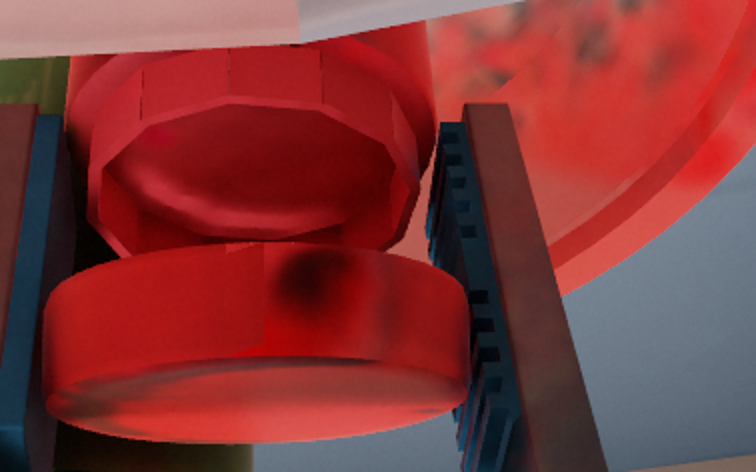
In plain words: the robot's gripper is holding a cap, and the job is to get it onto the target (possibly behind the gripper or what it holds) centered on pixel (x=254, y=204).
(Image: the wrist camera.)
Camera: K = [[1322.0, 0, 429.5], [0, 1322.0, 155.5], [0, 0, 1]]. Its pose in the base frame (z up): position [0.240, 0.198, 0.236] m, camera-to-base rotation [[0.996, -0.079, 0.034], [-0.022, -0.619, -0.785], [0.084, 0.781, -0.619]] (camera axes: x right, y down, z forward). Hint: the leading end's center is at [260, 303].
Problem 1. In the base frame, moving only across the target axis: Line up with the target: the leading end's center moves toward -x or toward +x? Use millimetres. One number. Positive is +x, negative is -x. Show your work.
Move to the right ≈ -0.6 mm, along [0.99, -0.12, 0.00]
Move further from the camera ≈ 3.7 mm, along [-0.12, -0.99, 0.00]
x: -0.6 × 0.99 + 3.7 × -0.12 = -1.0 mm
Answer: -1.0

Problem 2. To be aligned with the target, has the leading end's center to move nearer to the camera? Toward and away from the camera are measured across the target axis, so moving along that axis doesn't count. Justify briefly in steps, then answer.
Leading end at [260, 303], target at [254, 204]
Gap along the axis ≈ 16.9 mm
Pushed straight on, it lands at [259, 186]
Its miss has a component of 17.9 px nearer to the camera
Scale that way ≈ 4.88 px/mm
Offset = 17.9 / 4.88 = 3.7 mm
Answer: No

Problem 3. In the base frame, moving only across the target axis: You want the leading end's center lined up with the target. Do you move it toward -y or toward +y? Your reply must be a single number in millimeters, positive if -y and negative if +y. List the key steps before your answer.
Move to the right ≈ -0.6 mm, along [0.99, -0.12, 0.00]
Move further from the camera ≈ 3.7 mm, along [-0.12, -0.99, 0.00]
y: -0.6 × -0.12 + 3.7 × -0.99 = -3.6 mm
Answer: 3.6

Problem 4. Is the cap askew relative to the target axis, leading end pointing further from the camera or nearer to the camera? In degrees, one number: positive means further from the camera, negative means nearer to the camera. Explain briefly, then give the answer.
If it were straight, the cap would be seen about 58° from end-on
It's seen about 74° from end-on
Its rear end leans 74 - 58 = 16° further from the camera, so its leading end points nearer to the camera
Answer: -16

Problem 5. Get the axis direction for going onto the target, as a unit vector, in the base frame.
[0.00, 0.00, -1.00]

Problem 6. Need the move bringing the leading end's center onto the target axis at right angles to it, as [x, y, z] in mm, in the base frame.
[-1.0, -3.6, 0.0]

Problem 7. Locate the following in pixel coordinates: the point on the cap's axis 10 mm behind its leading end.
[260, 390]

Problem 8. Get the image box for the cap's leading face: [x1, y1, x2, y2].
[45, 237, 467, 353]

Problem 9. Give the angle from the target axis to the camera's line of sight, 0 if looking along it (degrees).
53

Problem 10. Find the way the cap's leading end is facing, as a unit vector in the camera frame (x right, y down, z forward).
[-0.05, -0.93, 0.37]

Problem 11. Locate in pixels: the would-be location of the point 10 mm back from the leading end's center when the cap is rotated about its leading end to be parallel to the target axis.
[260, 381]
